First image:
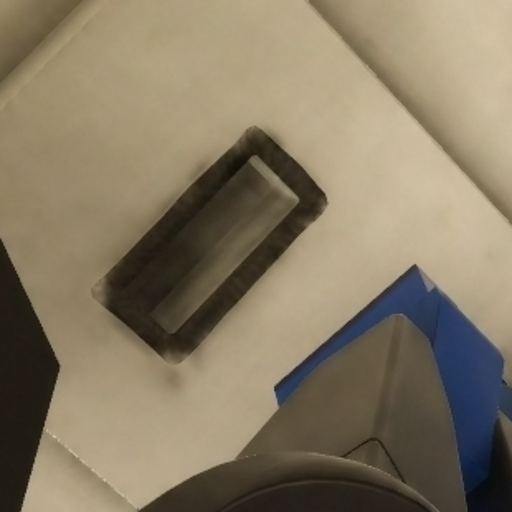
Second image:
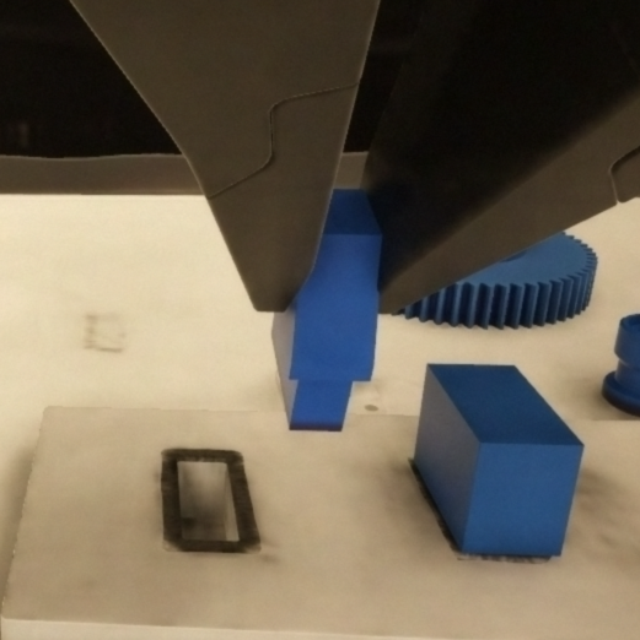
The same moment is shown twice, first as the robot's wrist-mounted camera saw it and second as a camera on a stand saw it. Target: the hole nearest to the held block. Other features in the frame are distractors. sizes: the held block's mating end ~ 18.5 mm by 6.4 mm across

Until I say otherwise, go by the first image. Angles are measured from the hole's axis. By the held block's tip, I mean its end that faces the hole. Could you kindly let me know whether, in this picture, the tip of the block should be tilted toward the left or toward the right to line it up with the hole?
The tip should be tilted toward the left.

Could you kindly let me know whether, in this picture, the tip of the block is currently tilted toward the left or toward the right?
The tip is tilted toward the right.
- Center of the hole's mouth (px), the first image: x=214, y=245
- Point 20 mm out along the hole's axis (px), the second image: x=211, y=365
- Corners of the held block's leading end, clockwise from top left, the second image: x=270, y=333, x=317, y=334, x=341, y=431, x=289, y=430

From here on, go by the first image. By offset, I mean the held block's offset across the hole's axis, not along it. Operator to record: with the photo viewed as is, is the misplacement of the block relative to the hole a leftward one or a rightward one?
Rightward

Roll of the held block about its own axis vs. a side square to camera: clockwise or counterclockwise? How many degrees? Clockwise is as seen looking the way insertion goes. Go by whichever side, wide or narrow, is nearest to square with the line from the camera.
24 degrees counterclockwise
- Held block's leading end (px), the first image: x=365, y=346

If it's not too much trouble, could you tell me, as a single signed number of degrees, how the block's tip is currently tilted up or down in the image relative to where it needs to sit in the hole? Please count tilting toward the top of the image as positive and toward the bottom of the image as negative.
+11°

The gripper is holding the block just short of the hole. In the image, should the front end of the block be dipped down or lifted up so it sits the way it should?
down

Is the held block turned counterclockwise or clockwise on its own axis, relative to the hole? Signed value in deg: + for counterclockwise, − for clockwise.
+1

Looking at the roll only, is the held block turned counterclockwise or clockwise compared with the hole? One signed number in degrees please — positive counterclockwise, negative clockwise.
+1
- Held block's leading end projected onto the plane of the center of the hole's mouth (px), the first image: x=308, y=308

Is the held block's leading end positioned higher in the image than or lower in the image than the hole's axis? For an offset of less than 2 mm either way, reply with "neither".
Lower

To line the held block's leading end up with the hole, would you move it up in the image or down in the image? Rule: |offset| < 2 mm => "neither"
Up
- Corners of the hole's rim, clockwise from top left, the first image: x=255, y=151, x=304, y=201, x=173, y=338, x=122, y=290
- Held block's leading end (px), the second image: x=304, y=379
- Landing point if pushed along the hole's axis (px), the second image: x=294, y=489
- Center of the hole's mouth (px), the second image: x=206, y=496
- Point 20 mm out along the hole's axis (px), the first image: x=273, y=285

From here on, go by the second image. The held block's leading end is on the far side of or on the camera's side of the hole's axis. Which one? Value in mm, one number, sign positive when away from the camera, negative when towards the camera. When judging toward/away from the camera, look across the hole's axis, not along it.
+4.0

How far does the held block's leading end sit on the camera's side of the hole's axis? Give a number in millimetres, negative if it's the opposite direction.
-4.0
